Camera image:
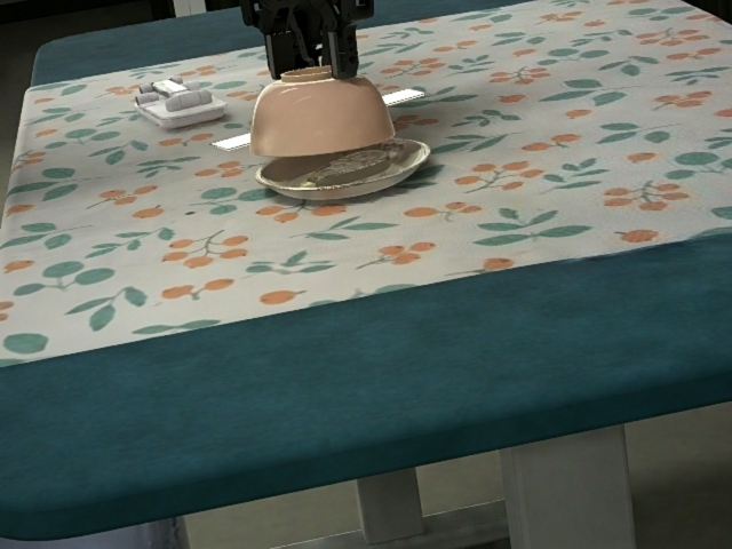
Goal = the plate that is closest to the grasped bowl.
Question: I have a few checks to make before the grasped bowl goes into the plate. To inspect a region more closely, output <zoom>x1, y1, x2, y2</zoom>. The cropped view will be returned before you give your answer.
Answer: <zoom>110, 0, 470, 360</zoom>
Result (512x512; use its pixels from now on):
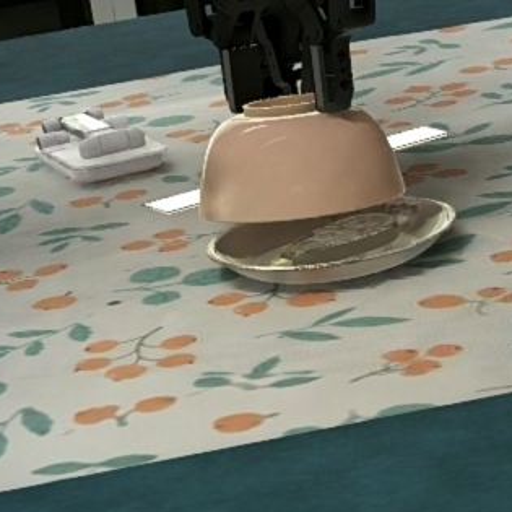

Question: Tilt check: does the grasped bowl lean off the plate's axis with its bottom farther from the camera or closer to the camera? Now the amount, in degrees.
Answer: closer, 6°

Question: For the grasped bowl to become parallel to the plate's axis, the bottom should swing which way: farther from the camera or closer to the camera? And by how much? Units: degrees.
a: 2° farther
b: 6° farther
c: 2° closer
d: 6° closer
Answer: b

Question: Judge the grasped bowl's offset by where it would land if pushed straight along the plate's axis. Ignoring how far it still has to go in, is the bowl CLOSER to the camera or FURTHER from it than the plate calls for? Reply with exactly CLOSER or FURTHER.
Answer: FURTHER

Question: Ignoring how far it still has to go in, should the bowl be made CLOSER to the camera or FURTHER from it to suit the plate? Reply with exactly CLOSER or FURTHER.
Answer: CLOSER
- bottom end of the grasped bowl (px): x=302, y=203
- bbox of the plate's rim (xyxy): [214, 196, 448, 266]
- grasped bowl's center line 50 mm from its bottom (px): x=291, y=116
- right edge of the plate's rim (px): x=448, y=212
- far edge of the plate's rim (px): x=326, y=201
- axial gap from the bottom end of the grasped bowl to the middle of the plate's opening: 12 mm
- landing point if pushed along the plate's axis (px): x=305, y=223
